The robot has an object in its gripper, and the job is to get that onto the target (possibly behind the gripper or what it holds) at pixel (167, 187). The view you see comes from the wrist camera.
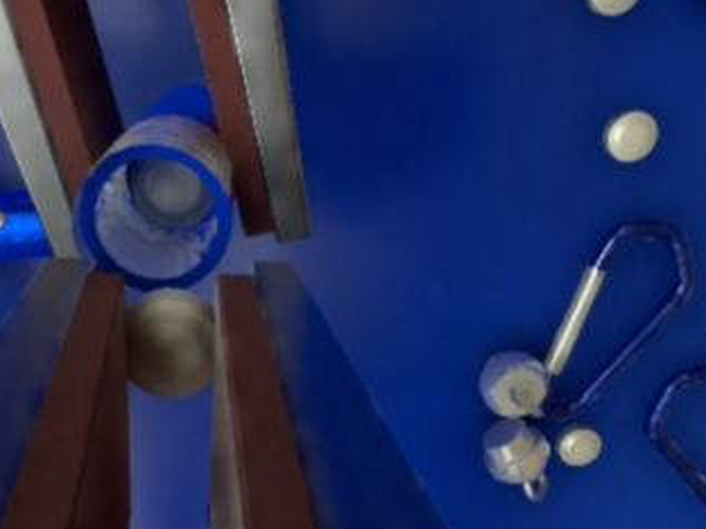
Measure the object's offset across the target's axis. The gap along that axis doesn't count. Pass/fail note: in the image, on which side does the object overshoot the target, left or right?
Right
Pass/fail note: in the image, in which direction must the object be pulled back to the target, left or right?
Left
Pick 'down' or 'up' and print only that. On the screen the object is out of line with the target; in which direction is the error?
down
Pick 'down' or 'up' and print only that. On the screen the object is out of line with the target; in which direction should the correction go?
up
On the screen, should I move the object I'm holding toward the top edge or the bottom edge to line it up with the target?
top
